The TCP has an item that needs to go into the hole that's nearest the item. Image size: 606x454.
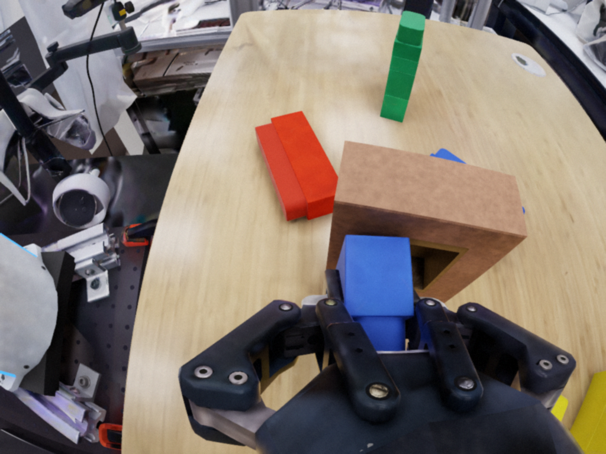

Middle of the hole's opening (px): (415, 270)
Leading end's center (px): (366, 258)
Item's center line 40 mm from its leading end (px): (366, 329)
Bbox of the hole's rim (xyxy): [380, 243, 460, 290]
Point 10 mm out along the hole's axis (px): (414, 285)
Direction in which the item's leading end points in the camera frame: [0.06, -0.90, 0.43]
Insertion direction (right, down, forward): [0.20, -0.85, 0.48]
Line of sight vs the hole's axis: 67 deg
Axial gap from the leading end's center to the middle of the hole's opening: 5 mm
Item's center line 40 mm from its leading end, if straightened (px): (356, 328)
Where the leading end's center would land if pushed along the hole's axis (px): (367, 251)

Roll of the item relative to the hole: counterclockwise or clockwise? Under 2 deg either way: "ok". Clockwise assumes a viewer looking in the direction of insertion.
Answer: ok

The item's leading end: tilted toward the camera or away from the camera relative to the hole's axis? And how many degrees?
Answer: Toward, 6 deg

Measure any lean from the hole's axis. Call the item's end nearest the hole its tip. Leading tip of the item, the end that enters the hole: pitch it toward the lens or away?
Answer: Away

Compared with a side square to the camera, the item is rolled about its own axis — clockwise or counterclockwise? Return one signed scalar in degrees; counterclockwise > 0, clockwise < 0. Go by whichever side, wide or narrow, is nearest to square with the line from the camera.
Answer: -11

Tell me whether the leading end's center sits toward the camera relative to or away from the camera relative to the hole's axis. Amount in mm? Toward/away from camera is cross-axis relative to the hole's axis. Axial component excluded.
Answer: Toward, 22 mm

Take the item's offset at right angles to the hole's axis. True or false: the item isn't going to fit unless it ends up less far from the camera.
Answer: False
